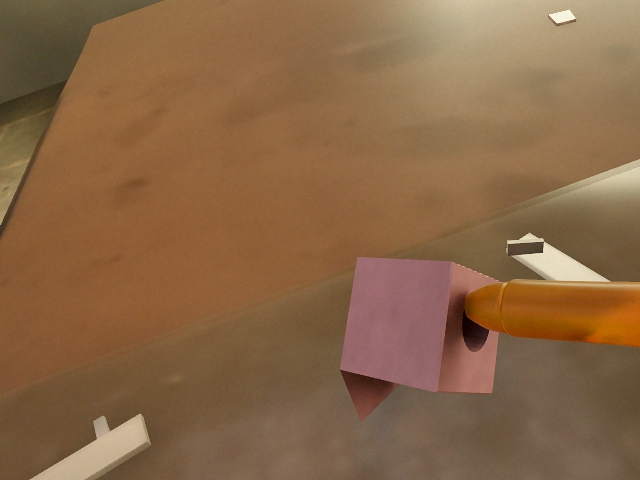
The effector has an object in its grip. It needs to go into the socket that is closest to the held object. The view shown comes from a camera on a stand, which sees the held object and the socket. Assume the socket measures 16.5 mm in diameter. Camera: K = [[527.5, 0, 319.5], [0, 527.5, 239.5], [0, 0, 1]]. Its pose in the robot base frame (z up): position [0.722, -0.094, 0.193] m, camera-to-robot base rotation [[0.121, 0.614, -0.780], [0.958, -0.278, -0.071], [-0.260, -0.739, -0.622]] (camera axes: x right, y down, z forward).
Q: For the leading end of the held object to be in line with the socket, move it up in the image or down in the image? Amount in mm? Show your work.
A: Leading end at (470, 305), socket at (477, 320)
Gap along the axis ≈ 1.4 mm
Pushed straight in, it lands at (465, 305)
Its miss has a component of 14.1 px up in the image
Scale that way ≈ 3.84 px/mm
Offset = 14.1 / 3.84 = 3.7 mm
Final answer: Down, 3.7 mm
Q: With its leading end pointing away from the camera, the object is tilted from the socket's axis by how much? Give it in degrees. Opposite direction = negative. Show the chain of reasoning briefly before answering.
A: If it were straight, the object would be seen about 63° from end-on
It's seen about 62° from end-on
Its tail end leans 63 - 62 = 1° toward the camera, so its leading end points away from the camera
Final answer: +1
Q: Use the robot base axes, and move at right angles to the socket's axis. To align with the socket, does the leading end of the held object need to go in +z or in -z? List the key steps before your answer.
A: Move down in the image ≈ 3.7 mm, along [0.67, -0.38, -0.64]
Move away from the camera ≈ 7.4 mm, along [-0.39, 0.55, -0.74]
z: 3.7 × -0.64 + 7.4 × -0.74 = -7.8 mm
Final answer: -z
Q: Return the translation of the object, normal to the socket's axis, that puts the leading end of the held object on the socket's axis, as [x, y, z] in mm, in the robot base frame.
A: [-0.4, 2.7, -7.8]
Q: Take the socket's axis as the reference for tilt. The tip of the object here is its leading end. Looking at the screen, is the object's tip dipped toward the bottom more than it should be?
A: Yes
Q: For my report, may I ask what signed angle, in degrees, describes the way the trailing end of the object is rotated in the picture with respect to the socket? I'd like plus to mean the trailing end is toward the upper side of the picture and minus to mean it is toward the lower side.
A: +3°
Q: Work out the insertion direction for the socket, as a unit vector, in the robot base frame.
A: [-0.63, -0.75, -0.22]
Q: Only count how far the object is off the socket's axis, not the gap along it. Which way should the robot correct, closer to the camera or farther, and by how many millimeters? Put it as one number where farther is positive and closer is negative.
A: +7.4 mm
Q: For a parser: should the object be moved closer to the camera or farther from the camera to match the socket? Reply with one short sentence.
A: It should be moved farther from the camera.
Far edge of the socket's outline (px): (490, 322)
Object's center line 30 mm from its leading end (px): (597, 312)
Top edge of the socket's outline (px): (479, 289)
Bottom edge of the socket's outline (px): (474, 352)
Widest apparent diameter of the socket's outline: 62 px
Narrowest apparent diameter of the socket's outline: 28 px
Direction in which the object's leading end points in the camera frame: [-0.72, 0.04, 0.69]
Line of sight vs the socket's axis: 64°
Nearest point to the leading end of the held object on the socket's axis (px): (481, 321)
